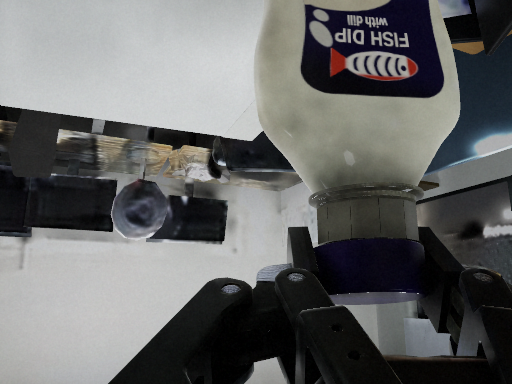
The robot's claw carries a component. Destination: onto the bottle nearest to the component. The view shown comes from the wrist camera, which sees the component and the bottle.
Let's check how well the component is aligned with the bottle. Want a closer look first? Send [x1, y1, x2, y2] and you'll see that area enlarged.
[230, 164, 450, 384]
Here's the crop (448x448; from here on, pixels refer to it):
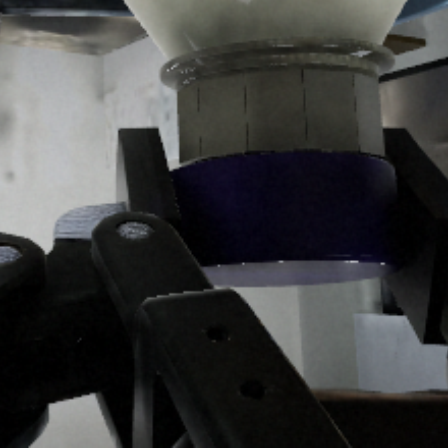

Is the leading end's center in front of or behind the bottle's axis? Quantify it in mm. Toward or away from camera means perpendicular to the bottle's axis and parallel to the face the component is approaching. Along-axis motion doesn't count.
Can't tell exactly from this view: somewhere between 11.0 mm in front and 2.0 mm behind. A closer look or another angle would help.

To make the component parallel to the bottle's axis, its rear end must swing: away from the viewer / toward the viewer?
Away

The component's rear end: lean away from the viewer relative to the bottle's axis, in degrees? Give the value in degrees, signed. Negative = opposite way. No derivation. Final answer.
-6

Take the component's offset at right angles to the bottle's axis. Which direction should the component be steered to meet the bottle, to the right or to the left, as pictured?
It should be steered to the right.

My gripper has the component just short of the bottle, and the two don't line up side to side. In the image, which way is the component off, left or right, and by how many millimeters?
Left, 1.8 mm
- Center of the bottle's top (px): (280, 164)
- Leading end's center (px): (270, 176)
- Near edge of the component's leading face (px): (267, 148)
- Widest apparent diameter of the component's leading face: 241 px
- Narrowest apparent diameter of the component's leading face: 49 px
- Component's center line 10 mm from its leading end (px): (275, 234)
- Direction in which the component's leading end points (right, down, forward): [0.00, -0.94, 0.34]
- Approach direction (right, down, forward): [0.00, -0.97, 0.24]
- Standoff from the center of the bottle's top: 2.3 mm
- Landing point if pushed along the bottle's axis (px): (269, 164)
